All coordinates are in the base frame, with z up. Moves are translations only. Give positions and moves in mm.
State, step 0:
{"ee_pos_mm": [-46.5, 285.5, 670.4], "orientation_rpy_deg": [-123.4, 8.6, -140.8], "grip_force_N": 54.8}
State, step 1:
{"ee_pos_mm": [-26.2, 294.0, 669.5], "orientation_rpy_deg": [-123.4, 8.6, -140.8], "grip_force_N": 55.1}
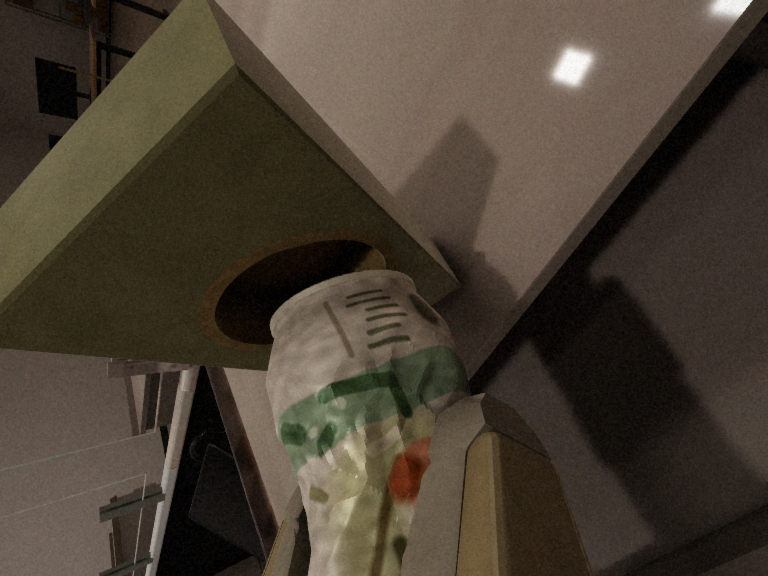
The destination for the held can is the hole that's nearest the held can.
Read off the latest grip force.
55.1 N

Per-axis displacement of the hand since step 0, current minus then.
[20.3, 8.5, -0.9]

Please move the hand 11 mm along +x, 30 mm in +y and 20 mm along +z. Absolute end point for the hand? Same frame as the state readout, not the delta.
[-15.2, 324.0, 689.5]
